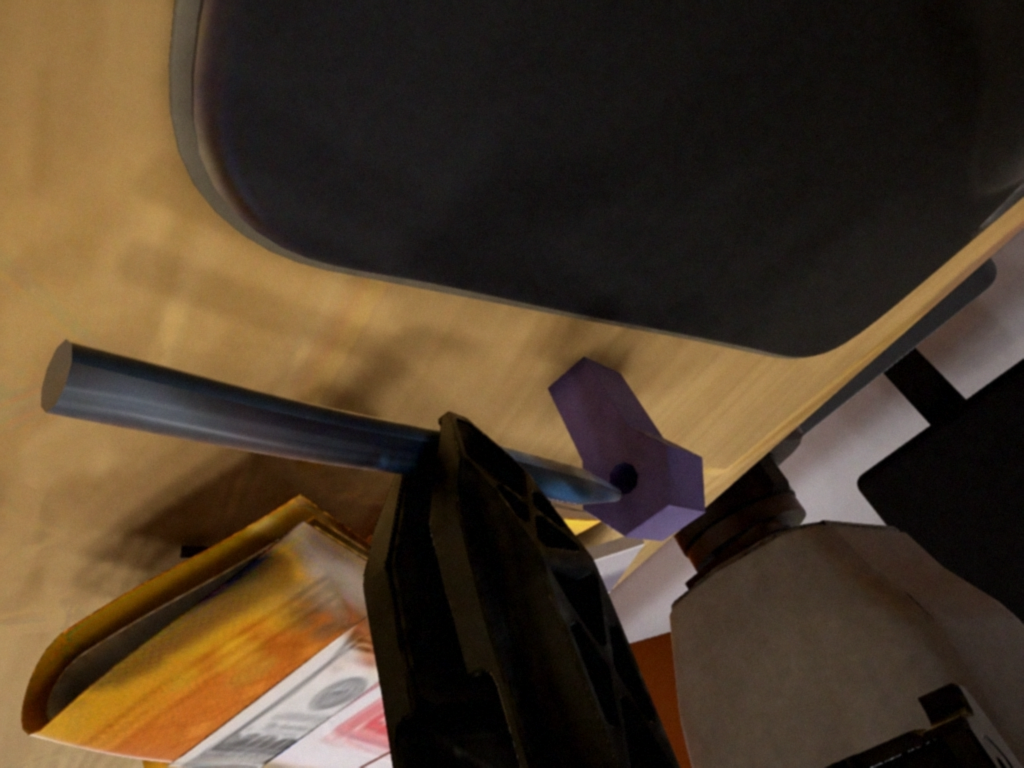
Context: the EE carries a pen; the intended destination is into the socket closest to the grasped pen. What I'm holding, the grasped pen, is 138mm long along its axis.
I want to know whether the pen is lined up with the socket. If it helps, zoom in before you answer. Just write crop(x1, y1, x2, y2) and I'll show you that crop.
crop(540, 410, 660, 530)
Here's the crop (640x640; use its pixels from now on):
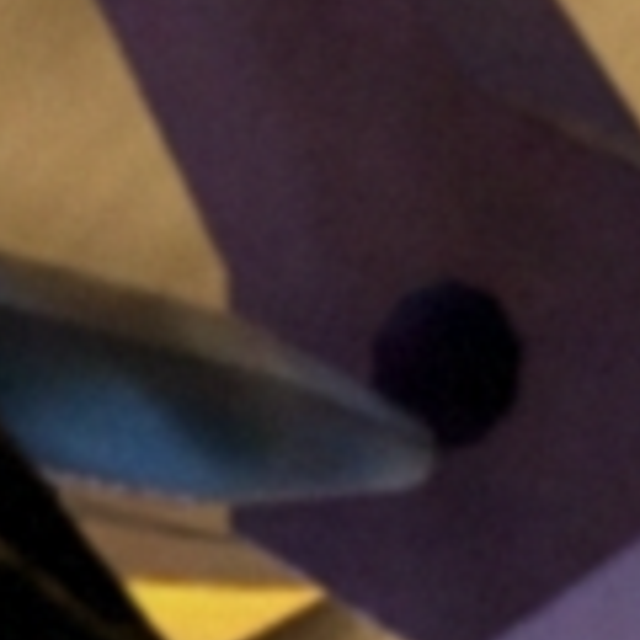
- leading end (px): (403, 450)
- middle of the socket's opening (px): (444, 365)
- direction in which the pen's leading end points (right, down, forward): [0.65, 0.23, 0.73]
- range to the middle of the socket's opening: 19.5 cm
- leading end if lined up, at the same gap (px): (420, 360)
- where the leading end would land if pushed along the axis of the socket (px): (427, 454)
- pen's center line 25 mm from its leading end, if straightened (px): (130, 396)
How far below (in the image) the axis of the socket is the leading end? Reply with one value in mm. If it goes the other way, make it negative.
5
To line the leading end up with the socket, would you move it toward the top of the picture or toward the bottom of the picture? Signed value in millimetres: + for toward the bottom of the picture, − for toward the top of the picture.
-5
